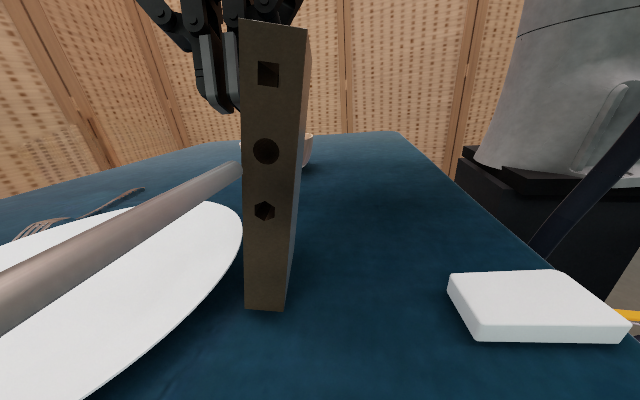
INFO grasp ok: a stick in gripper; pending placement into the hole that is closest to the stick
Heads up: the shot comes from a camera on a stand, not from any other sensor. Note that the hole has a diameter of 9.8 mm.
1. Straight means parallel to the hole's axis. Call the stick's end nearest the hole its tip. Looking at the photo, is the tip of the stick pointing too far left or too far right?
It's pointing too far right.

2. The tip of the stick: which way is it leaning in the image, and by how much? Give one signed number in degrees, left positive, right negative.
-7.4°

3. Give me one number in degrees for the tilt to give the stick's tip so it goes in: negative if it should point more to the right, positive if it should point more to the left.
+7.4°

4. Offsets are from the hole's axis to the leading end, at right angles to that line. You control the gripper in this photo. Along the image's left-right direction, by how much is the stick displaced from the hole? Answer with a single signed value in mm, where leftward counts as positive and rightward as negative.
+7.0 mm

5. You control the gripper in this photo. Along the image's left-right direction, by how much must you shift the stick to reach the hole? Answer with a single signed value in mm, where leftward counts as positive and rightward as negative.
-7.0 mm

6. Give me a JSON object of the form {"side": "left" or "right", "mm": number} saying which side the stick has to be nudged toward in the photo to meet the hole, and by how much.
{"side": "right", "mm": 7.0}

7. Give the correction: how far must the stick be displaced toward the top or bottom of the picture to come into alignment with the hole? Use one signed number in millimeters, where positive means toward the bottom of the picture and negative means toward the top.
-2.6 mm
